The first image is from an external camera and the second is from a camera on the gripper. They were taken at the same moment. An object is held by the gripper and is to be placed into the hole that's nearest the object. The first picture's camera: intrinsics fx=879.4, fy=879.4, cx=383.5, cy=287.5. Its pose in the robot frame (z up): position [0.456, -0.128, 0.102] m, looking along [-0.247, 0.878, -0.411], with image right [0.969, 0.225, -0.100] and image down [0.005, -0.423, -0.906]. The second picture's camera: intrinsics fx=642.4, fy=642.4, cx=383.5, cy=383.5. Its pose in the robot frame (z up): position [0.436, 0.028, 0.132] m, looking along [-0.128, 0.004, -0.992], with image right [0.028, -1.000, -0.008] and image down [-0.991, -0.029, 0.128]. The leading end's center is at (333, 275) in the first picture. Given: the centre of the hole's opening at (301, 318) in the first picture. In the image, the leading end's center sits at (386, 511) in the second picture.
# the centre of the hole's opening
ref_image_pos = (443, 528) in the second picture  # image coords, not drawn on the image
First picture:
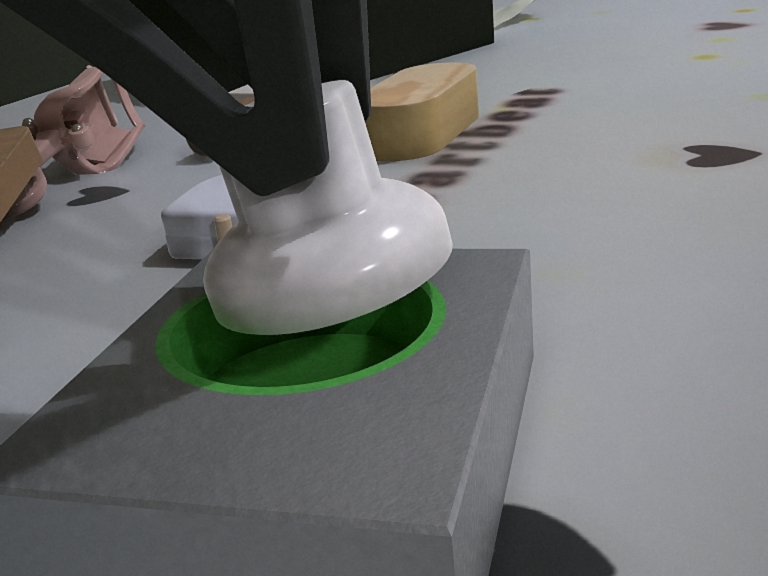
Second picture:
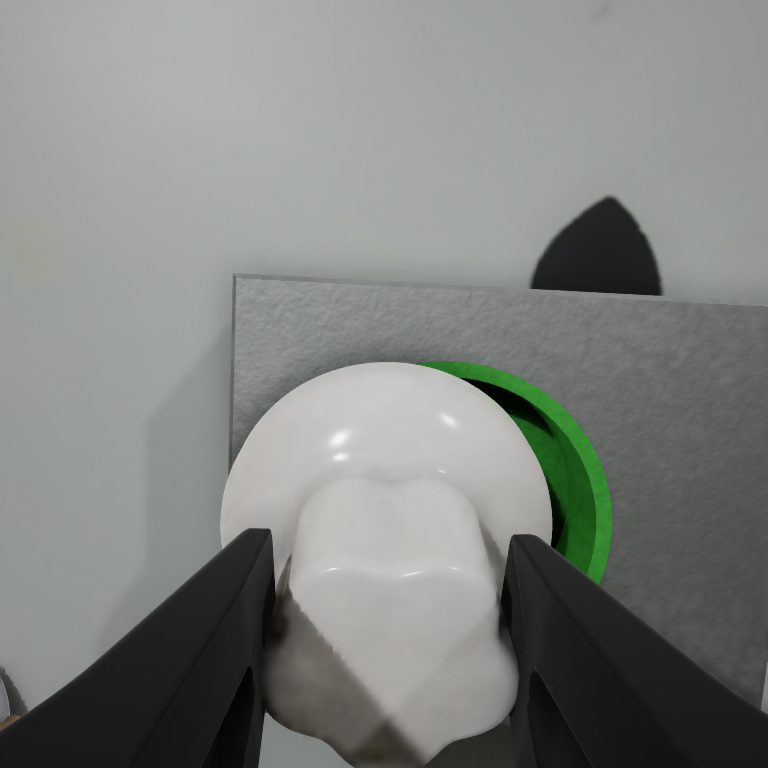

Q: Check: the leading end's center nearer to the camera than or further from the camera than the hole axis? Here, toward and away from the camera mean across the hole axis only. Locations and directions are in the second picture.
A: Nearer
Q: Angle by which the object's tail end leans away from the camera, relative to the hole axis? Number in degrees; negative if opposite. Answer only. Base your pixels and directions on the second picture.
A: 10
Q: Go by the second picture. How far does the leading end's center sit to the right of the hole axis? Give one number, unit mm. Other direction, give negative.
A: -9.0
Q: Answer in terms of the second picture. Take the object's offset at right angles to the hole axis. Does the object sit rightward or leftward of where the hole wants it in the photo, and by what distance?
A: Leftward, 9.0 mm
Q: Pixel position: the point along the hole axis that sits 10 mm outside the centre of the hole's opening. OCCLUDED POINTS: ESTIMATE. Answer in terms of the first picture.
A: (294, 271)
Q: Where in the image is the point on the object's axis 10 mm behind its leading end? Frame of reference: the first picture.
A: (318, 230)
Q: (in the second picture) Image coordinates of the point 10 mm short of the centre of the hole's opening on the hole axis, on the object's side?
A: (448, 551)
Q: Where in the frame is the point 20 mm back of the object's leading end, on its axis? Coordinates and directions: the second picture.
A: (387, 585)
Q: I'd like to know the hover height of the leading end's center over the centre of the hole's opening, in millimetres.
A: 4.9
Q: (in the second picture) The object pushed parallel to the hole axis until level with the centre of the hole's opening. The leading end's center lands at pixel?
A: (386, 501)
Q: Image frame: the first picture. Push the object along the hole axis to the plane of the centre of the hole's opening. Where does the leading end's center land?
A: (336, 297)
